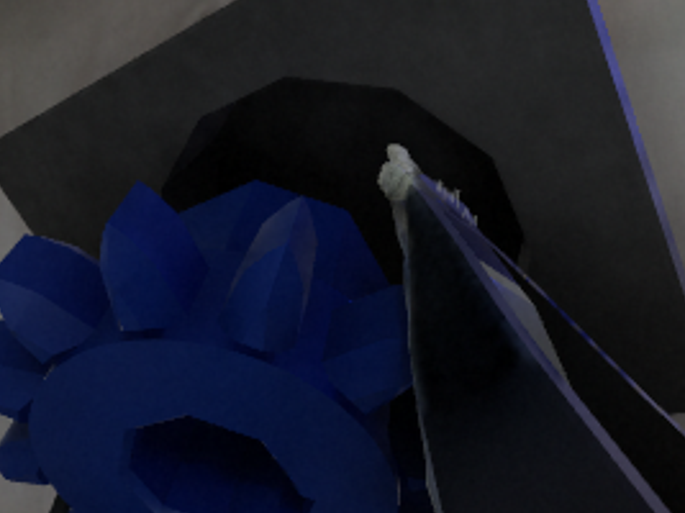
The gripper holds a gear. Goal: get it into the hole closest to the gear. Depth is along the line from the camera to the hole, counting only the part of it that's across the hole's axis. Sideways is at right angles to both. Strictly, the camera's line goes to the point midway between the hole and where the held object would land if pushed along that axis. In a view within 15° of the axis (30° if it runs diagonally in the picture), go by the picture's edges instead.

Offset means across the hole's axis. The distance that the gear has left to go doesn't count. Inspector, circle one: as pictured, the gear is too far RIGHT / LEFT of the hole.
Left

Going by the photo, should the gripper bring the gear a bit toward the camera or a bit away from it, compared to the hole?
A bit toward the camera, 3.6 mm.

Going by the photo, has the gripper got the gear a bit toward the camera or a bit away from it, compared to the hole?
A bit away from the camera, 3.6 mm.

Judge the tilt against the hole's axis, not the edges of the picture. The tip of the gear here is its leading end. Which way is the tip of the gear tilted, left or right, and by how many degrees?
Left, 8 degrees
